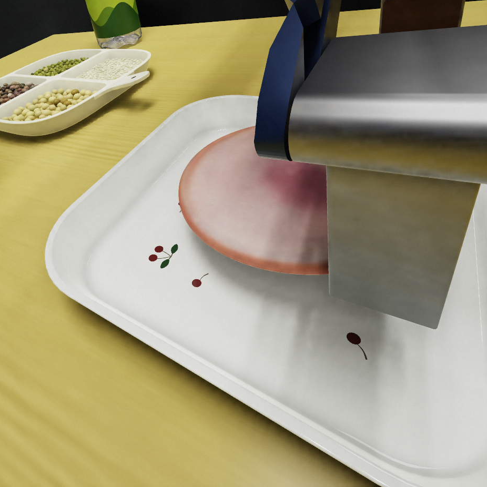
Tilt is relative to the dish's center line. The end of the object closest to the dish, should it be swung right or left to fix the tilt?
It should be swung left.

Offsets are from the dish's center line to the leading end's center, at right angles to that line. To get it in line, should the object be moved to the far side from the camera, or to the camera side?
To the far side from the camera, 2.1 mm.

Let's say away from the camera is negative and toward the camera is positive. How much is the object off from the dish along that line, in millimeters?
+2.1 mm

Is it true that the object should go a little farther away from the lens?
Yes

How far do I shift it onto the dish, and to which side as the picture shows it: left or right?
5.6 mm to the left

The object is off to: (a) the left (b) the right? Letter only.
b
